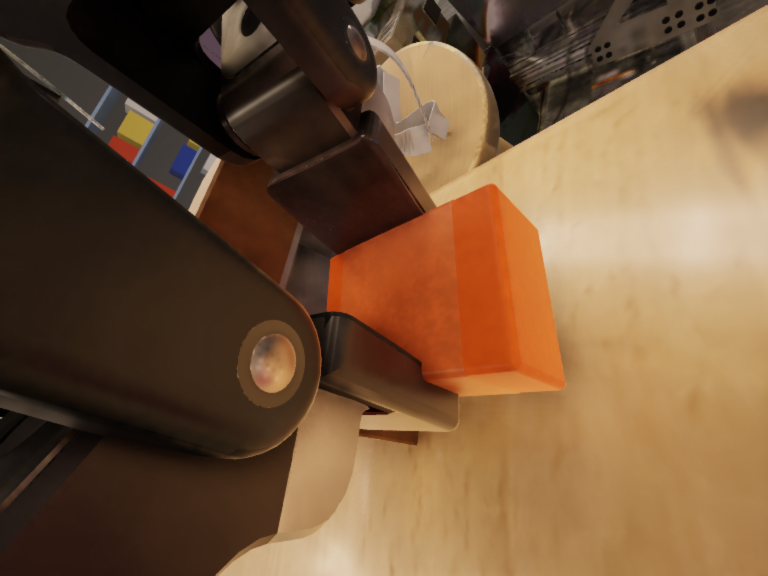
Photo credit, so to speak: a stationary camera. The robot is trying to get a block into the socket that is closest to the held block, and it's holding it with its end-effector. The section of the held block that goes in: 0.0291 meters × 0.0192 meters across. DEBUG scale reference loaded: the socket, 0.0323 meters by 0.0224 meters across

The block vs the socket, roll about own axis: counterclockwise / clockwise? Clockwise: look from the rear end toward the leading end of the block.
Counterclockwise

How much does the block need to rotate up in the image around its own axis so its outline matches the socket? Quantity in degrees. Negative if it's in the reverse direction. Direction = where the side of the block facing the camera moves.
7.2

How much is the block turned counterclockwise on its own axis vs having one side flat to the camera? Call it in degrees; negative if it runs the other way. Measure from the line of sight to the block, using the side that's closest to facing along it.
-21.4

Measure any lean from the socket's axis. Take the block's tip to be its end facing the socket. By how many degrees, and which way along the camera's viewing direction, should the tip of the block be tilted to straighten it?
5.9° away from the camera

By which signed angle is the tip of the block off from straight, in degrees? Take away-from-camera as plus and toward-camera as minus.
-5.9°

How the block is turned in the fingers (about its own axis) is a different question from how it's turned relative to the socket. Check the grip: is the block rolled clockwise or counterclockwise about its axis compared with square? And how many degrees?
Counterclockwise, 8.0°
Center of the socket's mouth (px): (331, 291)
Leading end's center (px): (357, 328)
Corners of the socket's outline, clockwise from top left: (307, 213), (376, 254), (356, 370), (269, 343)
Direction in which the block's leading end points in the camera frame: [-0.74, 0.24, 0.63]
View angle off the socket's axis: 36.6°
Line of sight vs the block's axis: 44.8°
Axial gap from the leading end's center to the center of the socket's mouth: 7.1 mm
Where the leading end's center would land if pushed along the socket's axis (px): (338, 332)
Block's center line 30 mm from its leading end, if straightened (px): (476, 301)
